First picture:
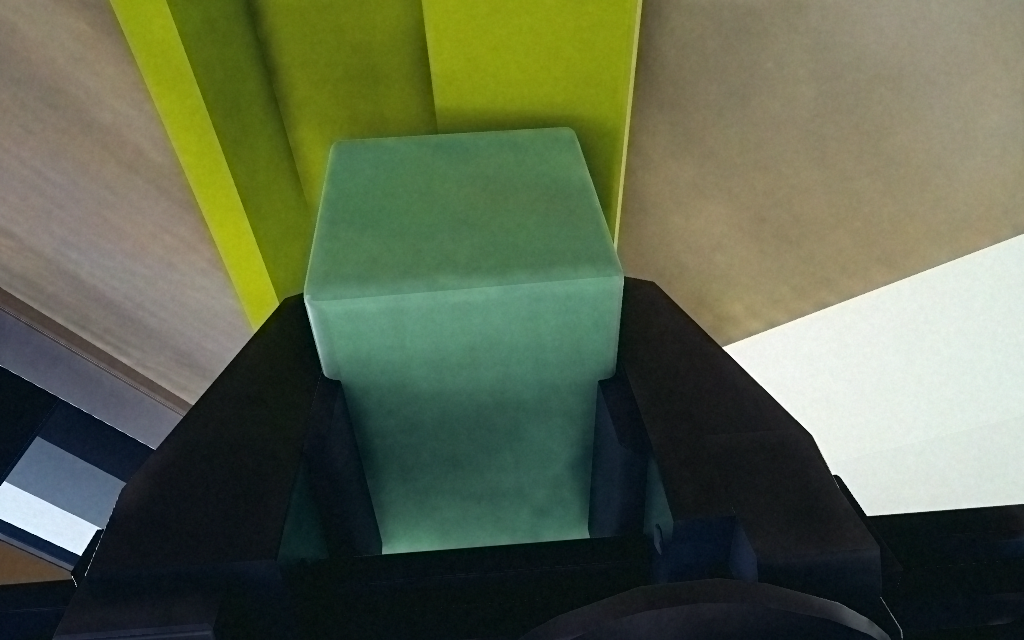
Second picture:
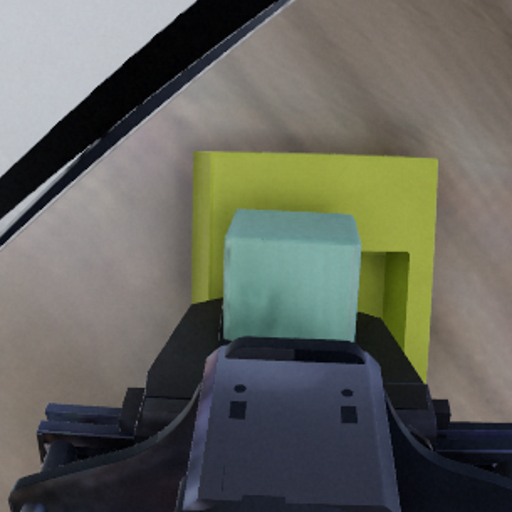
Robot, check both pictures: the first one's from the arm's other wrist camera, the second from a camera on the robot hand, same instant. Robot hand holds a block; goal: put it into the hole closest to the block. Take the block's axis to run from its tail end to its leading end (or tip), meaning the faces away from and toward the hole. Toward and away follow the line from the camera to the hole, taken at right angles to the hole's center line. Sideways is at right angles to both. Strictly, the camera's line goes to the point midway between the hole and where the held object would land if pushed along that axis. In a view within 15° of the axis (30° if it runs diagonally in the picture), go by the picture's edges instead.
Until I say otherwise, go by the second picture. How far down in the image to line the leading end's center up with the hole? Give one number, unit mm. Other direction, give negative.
14.3
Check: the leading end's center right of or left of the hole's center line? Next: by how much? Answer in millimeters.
Left, 19.6 mm
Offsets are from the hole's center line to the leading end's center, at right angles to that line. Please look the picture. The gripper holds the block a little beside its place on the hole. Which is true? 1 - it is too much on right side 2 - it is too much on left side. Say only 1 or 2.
2
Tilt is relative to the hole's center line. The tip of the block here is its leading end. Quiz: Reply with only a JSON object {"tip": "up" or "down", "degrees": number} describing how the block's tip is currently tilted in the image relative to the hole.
{"tip": "up", "degrees": 6}
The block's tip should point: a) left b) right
a
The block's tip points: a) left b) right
b
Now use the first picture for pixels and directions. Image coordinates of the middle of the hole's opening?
[340, 198]
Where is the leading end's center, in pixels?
[469, 328]
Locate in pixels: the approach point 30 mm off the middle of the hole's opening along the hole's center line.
[253, 359]
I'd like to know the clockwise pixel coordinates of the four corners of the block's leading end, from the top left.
[327, 136], [577, 121], [564, 456], [395, 470]
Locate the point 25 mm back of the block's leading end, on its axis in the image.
[477, 467]
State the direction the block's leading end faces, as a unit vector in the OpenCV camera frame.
[-0.08, -0.65, 0.76]
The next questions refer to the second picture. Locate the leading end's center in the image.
[289, 329]
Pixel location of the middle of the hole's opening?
[349, 367]
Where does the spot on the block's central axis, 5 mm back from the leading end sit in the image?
[289, 336]
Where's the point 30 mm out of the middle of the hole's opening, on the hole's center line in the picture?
[390, 399]
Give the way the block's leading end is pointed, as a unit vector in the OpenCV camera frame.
[-0.01, -0.29, 0.96]
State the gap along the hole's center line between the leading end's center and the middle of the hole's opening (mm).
9.7 mm
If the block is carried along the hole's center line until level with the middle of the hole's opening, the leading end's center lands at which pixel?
[280, 321]
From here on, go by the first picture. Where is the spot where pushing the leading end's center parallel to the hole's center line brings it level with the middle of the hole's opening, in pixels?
[483, 281]
